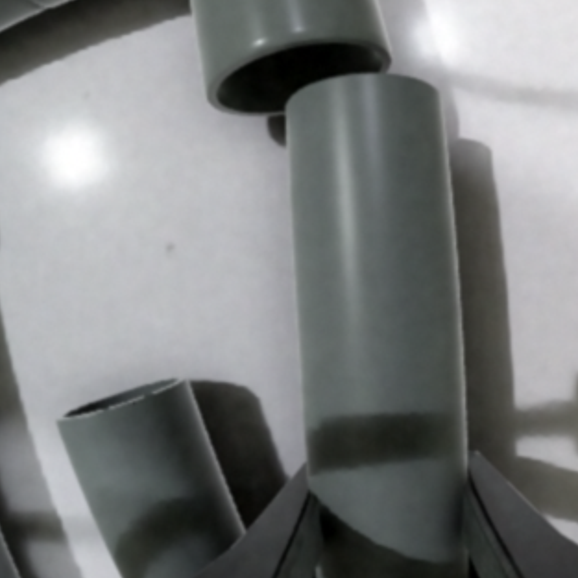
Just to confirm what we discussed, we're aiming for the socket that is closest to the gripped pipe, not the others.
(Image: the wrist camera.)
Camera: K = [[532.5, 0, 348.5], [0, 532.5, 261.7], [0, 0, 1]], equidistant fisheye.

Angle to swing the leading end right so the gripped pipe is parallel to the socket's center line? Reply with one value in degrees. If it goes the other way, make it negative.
-9

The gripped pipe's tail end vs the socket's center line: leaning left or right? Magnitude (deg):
Left, 9 deg

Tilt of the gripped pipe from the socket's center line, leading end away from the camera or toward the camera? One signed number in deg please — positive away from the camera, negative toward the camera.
3

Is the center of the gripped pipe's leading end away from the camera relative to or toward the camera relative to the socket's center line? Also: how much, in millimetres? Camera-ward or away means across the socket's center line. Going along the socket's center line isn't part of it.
Away, 2.4 mm
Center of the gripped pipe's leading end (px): [363, 104]
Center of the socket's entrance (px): [299, 80]
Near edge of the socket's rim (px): [287, 48]
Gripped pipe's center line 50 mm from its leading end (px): [383, 404]
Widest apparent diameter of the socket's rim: 165 px
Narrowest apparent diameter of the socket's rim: 59 px
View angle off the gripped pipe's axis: 69 deg
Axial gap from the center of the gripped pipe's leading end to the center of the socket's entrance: 5.8 mm
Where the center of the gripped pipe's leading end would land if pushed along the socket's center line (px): [356, 73]
